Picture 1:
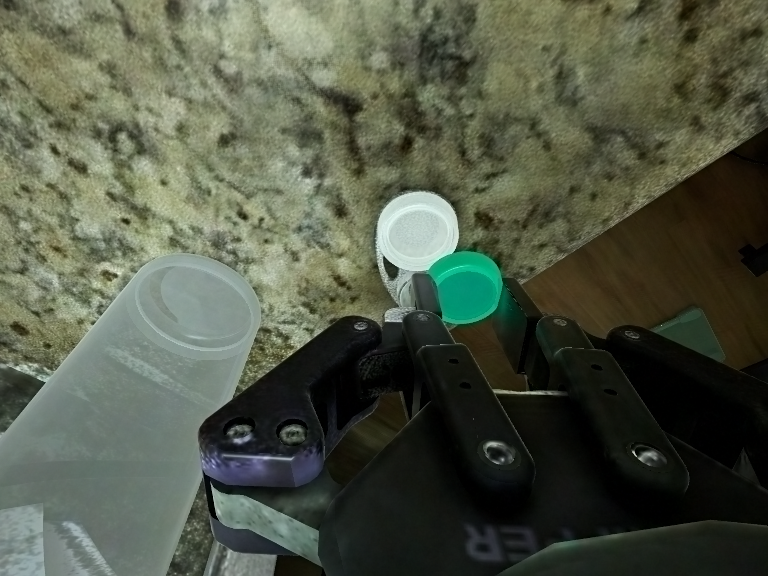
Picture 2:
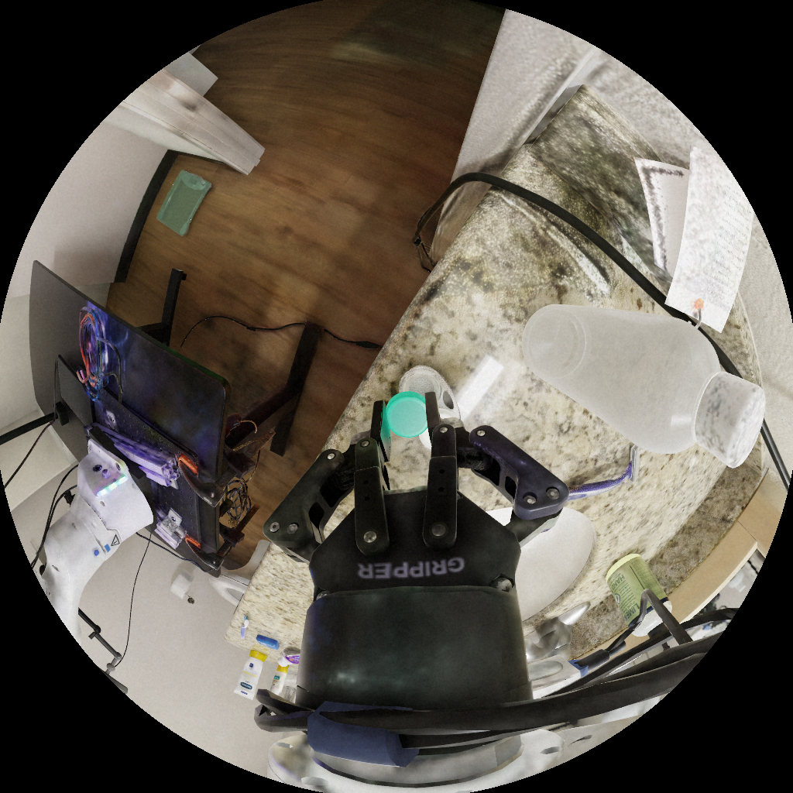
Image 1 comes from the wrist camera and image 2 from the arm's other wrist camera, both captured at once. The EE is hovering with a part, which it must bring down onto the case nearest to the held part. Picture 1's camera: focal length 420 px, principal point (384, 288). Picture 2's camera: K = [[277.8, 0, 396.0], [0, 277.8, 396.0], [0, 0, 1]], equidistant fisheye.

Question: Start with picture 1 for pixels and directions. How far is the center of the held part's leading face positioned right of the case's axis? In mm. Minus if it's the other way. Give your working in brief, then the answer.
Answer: Leading end at (461, 283), case at (429, 298)
Gap along the axis ≈ 4.6 mm
Pushed straight on, it lands at (460, 276)
Its miss has a component of 34.0 px right
Scale that way ≈ 2.4 px/mm
Offset = 34.0 / 2.4 = 14.2 mm
=> 14.2
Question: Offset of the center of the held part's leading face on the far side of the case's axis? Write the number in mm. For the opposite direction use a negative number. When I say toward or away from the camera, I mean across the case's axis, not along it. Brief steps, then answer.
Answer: Picture 1: leading end at (461, 283), case at (429, 298)
Picture 2: leading end at (408, 412), case at (421, 391)
Let g be the gap along the axis, d the offset away from picture 1's camera, and s the offset to the right in picture 1
s ≈ 14.2 mm
In picture 1 it looks -4.5 mm out along the axis: 0.64 g + 0.76 d - 0.05 s = -4.5
In picture 2 it looks 13.9 mm out along the axis: 0.31 g - 0.9 d + 0.32 s = 13.9
Solving: g = 4.6 mm, d = -8.8 mm
=> -8.8
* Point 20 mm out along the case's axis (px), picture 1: (433, 330)
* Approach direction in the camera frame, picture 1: [0.01, -0.62, 0.78]
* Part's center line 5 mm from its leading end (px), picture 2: (408, 415)
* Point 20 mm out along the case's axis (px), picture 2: (422, 401)
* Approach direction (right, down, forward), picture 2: [0.06, -0.32, 0.94]
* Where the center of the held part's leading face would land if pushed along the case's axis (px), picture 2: (408, 410)
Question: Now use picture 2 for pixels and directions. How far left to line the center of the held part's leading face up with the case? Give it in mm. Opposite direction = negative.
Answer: -9.3
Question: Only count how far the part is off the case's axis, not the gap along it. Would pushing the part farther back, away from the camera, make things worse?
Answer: Yes
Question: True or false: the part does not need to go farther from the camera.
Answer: True
